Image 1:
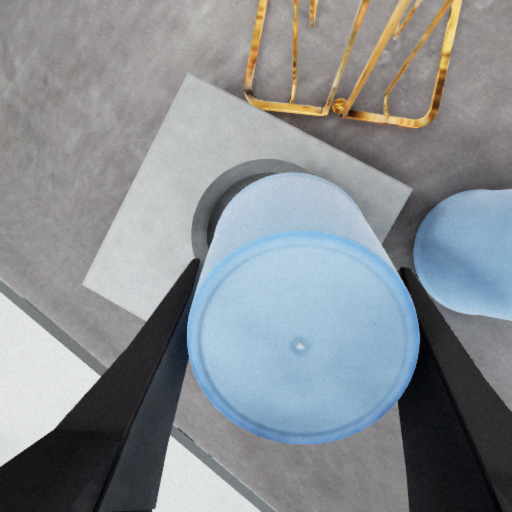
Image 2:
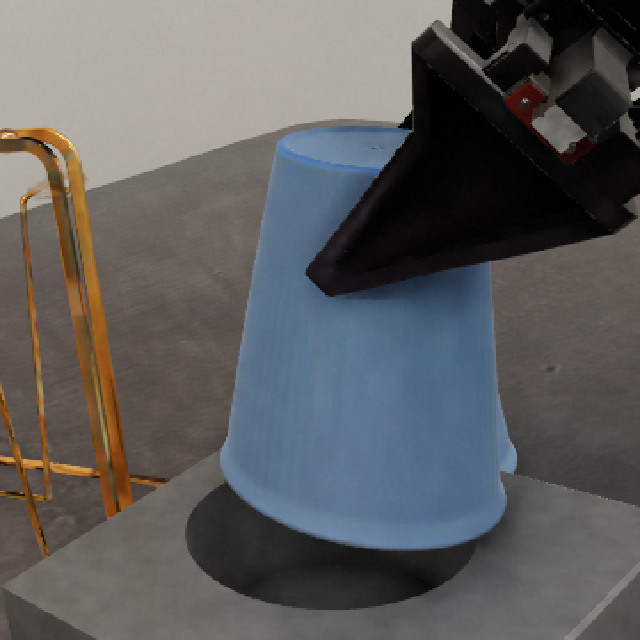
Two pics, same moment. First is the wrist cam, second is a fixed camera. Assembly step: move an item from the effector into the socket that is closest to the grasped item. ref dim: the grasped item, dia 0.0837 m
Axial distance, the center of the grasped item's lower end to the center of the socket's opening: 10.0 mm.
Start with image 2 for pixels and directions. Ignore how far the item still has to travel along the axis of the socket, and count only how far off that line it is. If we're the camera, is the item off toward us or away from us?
away from us

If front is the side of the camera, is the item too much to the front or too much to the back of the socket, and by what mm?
Too much to the back, 12 mm.

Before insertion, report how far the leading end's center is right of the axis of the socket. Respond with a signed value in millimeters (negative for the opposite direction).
12

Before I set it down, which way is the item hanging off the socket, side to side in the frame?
Right

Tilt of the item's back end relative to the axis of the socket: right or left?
right

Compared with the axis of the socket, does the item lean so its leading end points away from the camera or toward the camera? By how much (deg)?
1 deg away

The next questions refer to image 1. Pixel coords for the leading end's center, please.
(290, 252)

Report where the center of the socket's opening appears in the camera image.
(265, 235)

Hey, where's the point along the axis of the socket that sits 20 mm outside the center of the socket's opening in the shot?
(263, 234)

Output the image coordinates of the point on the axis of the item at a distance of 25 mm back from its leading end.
(291, 264)

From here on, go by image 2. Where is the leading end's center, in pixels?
(356, 475)

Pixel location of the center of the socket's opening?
(325, 526)

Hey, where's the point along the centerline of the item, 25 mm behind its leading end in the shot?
(361, 402)

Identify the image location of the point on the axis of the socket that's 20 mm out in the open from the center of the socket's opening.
(315, 467)

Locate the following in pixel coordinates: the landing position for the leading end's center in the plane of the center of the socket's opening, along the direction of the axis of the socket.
(361, 504)

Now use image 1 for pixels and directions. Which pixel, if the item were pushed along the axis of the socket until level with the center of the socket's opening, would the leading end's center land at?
(290, 252)

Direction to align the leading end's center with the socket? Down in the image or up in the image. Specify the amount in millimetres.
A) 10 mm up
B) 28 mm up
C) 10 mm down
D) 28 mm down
A

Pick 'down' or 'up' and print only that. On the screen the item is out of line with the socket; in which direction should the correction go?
up

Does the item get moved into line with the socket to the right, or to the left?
left

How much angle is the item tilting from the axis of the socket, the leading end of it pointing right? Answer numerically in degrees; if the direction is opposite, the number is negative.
-1
